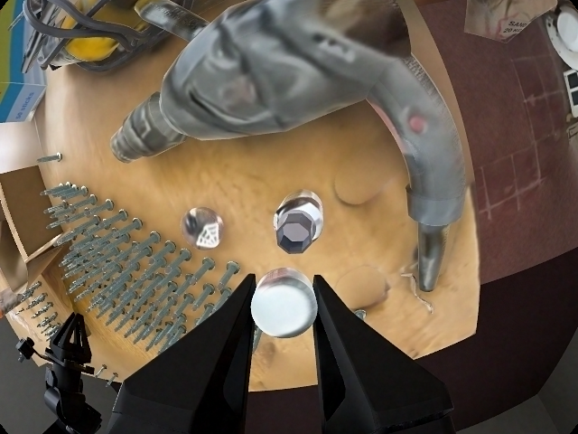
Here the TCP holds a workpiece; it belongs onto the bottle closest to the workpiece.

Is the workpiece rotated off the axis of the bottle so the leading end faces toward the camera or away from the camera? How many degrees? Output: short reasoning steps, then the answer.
If it were straight, the workpiece would be seen about 36° from end-on
It's seen about 17° from end-on
Its rear end leans 36 - 17 = 19° toward the camera, so its leading end points away from the camera
Answer: away, 19°
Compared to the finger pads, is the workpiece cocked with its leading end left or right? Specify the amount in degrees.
right, 1°
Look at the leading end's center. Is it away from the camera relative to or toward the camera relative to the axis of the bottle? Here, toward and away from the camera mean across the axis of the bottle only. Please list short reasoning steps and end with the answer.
Leading end at (284, 295), bottle at (293, 237)
Gap along the axis ≈ 38.1 mm
Pushed straight on, it lands at (293, 259)
Its miss has a component of 20.8 px away from the camera
Scale that way ≈ 1.54 px/mm
Offset = 20.8 / 1.54 = 13.5 mm
Answer: away
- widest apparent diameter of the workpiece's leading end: 58 px
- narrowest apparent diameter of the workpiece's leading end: 55 px
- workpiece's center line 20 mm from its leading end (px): (284, 310)
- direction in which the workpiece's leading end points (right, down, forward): [0.00, 0.03, 1.00]
